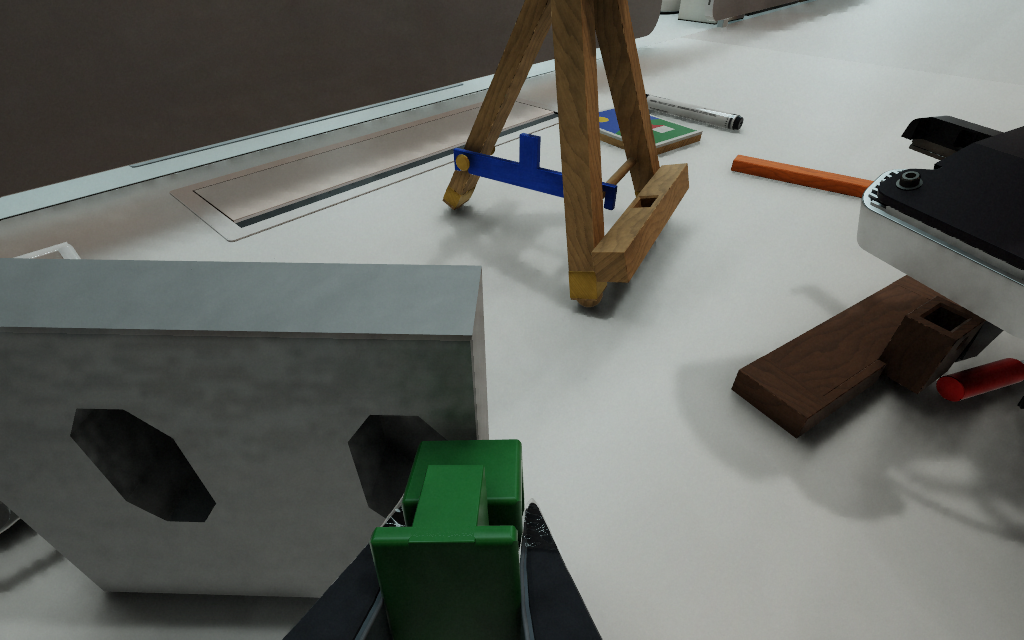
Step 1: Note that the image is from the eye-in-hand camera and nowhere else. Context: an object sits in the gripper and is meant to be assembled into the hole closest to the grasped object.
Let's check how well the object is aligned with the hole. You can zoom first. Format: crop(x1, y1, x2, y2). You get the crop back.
crop(290, 190, 740, 640)
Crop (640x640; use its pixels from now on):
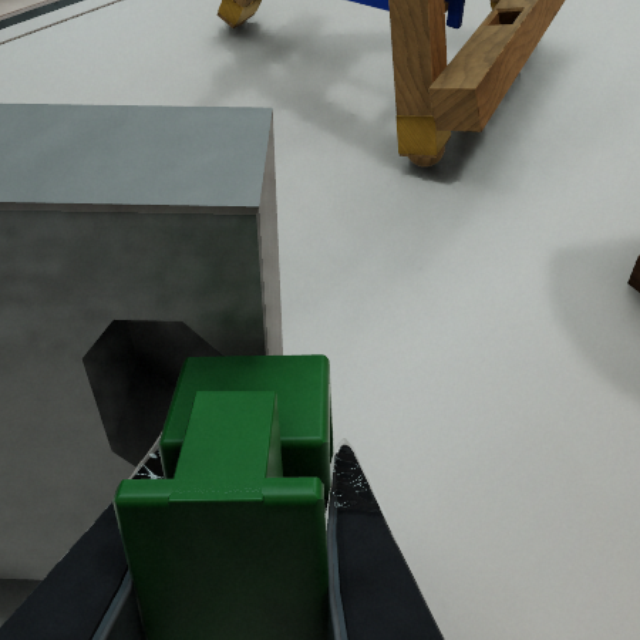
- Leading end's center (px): (263, 421)
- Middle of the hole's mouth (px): (167, 410)
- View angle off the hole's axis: 57°
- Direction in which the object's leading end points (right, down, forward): [0.03, -0.43, 0.90]
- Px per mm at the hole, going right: 6.0
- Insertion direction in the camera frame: [0.03, -0.62, 0.78]
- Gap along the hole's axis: 5 mm
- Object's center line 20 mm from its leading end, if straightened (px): (250, 551)
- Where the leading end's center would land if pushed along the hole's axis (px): (265, 392)
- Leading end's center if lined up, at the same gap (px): (161, 438)
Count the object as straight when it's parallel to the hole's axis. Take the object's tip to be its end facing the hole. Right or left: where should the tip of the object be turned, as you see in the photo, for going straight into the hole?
left
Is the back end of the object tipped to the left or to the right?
left
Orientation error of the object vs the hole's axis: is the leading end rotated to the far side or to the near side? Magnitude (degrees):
13° to the far side
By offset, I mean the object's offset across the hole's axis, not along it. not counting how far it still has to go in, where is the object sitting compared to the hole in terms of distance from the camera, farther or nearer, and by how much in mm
nearer, 8 mm
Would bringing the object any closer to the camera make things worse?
Yes
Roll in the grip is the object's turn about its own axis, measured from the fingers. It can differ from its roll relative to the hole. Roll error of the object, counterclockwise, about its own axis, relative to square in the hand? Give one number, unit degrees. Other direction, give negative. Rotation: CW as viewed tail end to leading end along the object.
3
